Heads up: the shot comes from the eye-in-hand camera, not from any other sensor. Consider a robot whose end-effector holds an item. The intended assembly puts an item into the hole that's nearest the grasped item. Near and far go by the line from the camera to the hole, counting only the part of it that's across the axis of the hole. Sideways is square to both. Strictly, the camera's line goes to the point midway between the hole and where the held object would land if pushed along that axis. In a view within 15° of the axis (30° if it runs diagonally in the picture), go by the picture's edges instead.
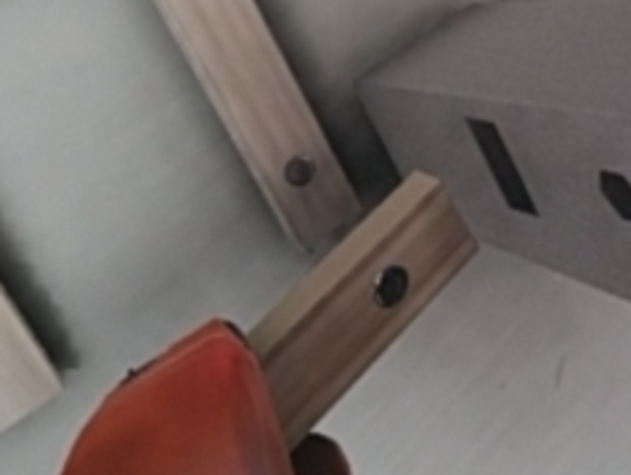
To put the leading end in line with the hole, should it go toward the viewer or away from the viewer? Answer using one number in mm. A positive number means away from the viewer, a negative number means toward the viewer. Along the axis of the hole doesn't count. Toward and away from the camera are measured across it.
3.0
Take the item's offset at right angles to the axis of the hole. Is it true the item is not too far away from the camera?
Yes
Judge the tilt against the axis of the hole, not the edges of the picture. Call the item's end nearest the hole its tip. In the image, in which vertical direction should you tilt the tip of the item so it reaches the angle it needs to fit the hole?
Down
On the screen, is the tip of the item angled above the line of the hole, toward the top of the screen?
Yes
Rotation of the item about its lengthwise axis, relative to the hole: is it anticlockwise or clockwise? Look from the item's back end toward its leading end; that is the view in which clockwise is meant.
clockwise
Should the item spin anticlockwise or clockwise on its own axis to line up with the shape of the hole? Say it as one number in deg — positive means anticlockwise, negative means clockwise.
11
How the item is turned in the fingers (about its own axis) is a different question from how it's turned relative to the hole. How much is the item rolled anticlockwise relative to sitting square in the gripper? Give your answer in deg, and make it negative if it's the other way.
-2
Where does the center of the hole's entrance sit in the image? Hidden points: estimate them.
(502, 166)
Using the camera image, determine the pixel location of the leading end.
(448, 209)
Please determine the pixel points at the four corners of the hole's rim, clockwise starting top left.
(464, 117), (494, 122), (541, 218), (509, 207)
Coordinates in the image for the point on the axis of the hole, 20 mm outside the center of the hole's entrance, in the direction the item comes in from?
(422, 227)
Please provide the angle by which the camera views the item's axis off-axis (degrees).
72 degrees
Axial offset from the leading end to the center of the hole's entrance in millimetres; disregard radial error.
14.9 mm
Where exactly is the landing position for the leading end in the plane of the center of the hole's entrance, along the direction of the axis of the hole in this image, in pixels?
(507, 164)
